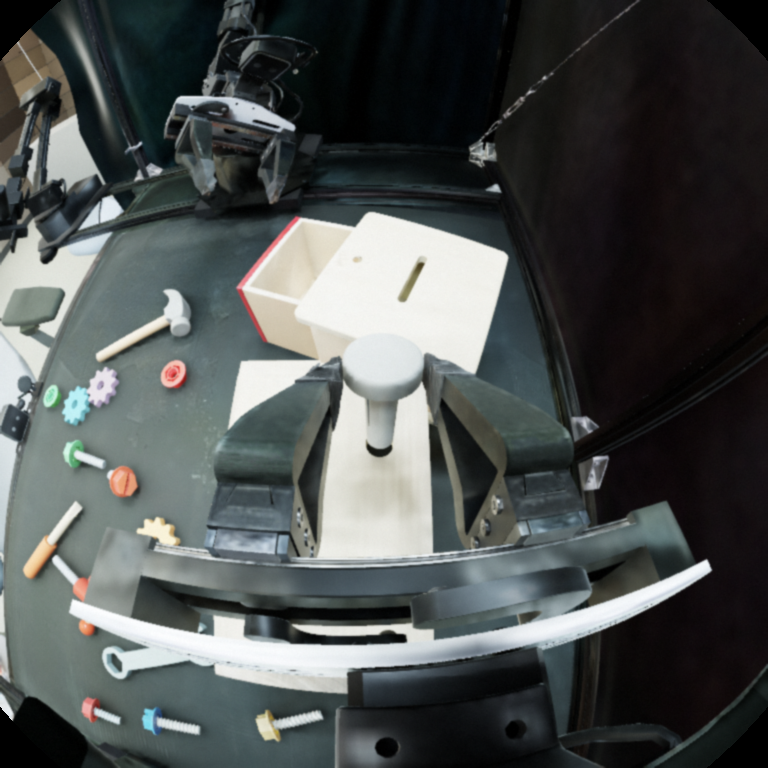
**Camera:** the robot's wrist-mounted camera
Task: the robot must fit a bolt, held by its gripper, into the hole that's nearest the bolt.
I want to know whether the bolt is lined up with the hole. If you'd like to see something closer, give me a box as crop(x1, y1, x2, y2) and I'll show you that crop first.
crop(320, 370, 470, 520)
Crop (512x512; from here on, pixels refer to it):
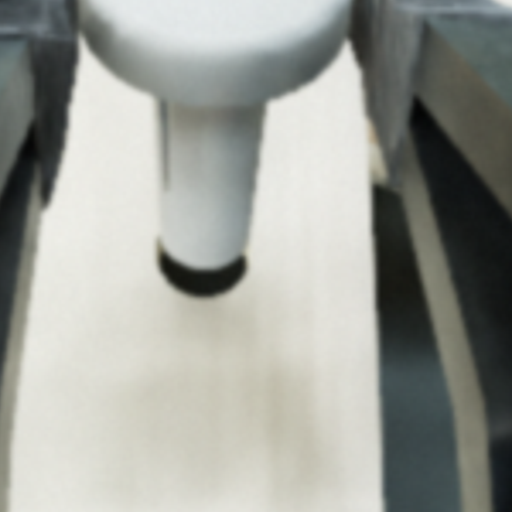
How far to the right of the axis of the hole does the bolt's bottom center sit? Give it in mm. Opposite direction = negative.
0.1
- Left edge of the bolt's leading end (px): [159, 232]
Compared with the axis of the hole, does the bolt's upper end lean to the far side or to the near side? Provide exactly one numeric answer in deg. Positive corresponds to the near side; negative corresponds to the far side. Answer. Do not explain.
-20.4
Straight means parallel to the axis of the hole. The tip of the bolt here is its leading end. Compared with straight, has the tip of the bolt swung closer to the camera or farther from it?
closer
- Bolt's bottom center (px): [204, 234]
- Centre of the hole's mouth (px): [203, 251]
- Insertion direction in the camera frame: [-0.02, 0.44, 0.90]
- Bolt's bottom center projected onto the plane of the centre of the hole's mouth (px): [203, 273]
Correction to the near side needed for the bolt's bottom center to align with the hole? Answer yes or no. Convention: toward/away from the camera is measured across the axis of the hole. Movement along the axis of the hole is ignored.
No
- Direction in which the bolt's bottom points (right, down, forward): [-0.04, 0.72, 0.69]
